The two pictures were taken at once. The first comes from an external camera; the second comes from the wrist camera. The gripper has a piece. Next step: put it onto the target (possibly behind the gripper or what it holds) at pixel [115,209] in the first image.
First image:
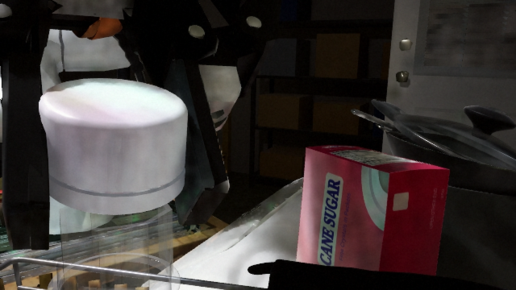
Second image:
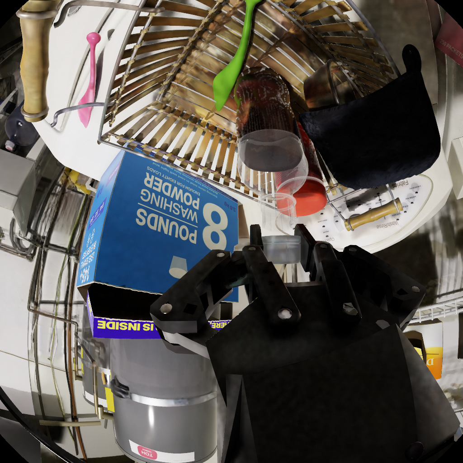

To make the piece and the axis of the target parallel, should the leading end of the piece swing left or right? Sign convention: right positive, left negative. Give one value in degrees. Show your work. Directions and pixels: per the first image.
Leading end at x=115, y=177
10 mm back along its center line: x=116, y=138
If it were straight, that would be at x=114, y=135
The difference has a component of 2.4 px right
At about 4.66 px/mm, that's 2.4 / 4.66 = 0.5 mm
Its tail end leans asin(0.5 / 10) = 3° that way, so its leading end points left
Answer: 3

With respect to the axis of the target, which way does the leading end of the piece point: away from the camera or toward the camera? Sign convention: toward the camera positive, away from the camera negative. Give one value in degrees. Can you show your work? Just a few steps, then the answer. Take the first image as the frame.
If it were straight, the piece would be seen about 75° from end-on
It's seen about 60° from end-on
Its tail end leans 75 - 60 = 15° toward the camera, so its leading end points away from the camera
Answer: -15
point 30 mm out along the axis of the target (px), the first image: x=110, y=83
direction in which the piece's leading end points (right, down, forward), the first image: [-0.16, 0.90, 0.41]
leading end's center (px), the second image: x=279, y=236
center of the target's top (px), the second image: x=279, y=225
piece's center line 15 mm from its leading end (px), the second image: x=280, y=257
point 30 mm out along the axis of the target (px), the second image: x=281, y=265
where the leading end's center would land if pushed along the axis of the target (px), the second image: x=279, y=226
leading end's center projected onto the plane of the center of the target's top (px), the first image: x=117, y=211
